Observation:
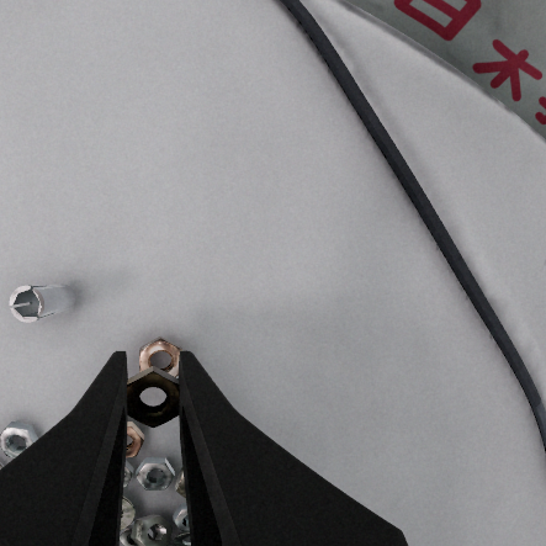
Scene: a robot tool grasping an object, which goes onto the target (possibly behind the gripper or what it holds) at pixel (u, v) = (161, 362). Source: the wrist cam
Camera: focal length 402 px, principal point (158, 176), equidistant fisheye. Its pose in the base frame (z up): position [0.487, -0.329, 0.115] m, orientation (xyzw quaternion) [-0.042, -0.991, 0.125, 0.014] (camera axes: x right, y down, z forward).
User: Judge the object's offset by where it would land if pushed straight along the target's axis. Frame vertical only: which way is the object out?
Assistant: Toward the bottom

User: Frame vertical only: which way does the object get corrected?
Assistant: Toward the top

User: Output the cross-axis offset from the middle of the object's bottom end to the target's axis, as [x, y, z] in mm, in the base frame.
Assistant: [-3.2, -1.5, 0.0]

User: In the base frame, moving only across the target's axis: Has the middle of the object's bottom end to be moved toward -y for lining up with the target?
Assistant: Yes

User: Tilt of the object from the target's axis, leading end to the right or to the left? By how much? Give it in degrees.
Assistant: 0°

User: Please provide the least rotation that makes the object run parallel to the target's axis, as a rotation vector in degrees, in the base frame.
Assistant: [1, 0, 0]

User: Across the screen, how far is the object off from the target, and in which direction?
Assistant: 3 mm to the left

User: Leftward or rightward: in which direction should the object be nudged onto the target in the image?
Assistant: Rightward
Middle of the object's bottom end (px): (153, 393)
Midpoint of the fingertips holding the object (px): (153, 367)
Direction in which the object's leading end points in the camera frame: [-0.02, 0.22, 0.97]
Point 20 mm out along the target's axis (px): (162, 375)

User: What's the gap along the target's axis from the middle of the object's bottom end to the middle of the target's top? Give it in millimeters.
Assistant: Unclear when looking along the axis: probably 25 to 41 mm. A side view would help.
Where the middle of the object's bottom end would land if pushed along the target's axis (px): (152, 366)
